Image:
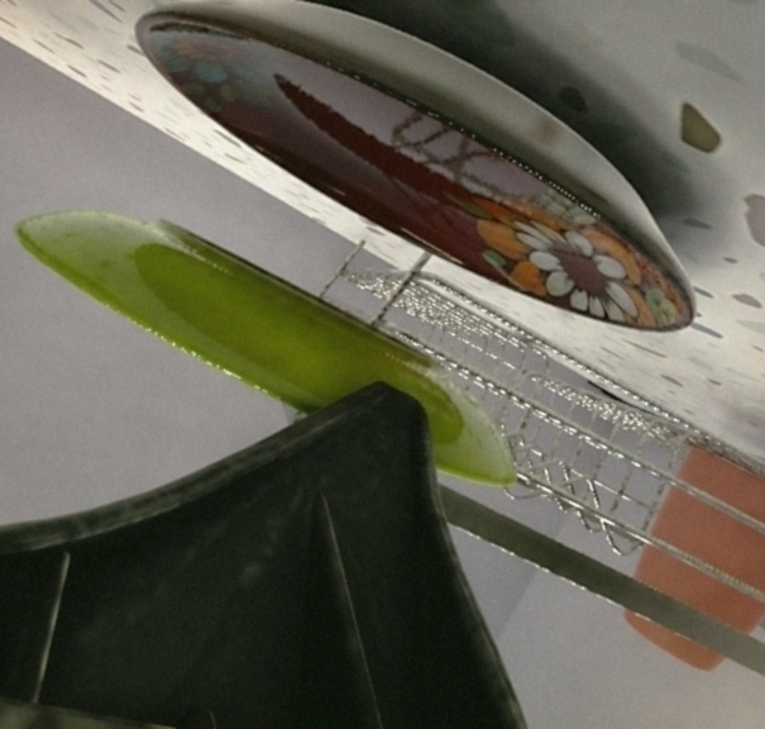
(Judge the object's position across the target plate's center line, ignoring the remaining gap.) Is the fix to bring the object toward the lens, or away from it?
Toward the lens, 8 mm.
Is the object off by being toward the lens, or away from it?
Away from the lens, 8 mm.
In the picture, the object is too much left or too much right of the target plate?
Too much left
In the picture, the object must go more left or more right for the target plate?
More right
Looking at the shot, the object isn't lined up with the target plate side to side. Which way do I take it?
Right
